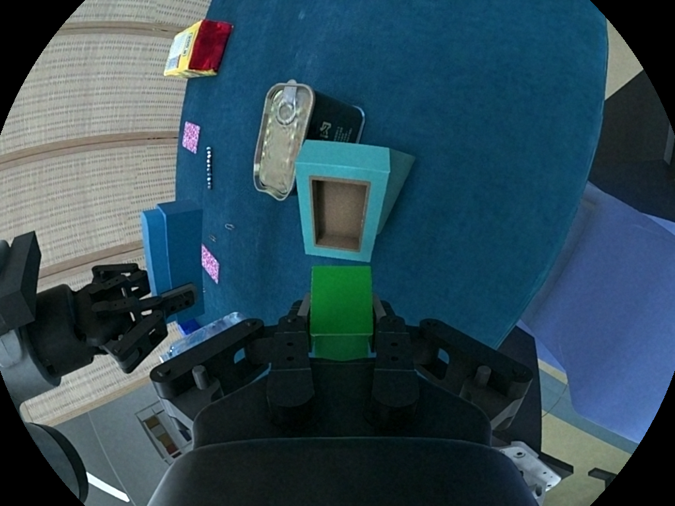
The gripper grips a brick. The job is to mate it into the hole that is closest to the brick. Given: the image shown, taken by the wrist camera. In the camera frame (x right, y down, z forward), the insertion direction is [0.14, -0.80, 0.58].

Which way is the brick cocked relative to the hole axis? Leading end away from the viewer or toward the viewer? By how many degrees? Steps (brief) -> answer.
Leading end at (341, 281)
30 mm back along its center line: (341, 328)
If it were straight, that would be at (334, 326)
The difference has a component of 3.5 px away from the viewer
At about 0.53 px/mm, that's 3.5 / 0.53 = 6.6 mm
Its tail end leans asin(6.6 / 30) = 13° that way, so its leading end points toward the viewer
Final answer: 13 degrees toward

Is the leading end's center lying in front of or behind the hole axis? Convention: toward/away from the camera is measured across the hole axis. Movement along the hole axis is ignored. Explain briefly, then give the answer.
Leading end at (341, 281), hole at (338, 219)
Gap along the axis ≈ 42.7 mm
Pushed straight in, it lands at (348, 231)
Its miss has a component of 10.6 px away from the viewer
Scale that way ≈ 0.93 px/mm
Offset = 10.6 / 0.93 = 11.4 mm
Final answer: behind

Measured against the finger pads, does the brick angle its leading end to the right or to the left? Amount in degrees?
0 degrees

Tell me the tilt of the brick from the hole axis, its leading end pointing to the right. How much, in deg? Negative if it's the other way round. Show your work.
Leading end at (341, 281)
30 mm back along its center line: (341, 328)
If it were straight, that would be at (334, 326)
The difference has a component of 7.6 px to the right
At about 1.68 px/mm, that's 7.6 / 1.68 = 4.5 mm
Its tail end leans asin(4.5 / 30) = 9° that way, so its leading end points to the left
Final answer: -9
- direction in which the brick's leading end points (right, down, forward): [0.01, -0.92, 0.38]
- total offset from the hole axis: 14.7 mm
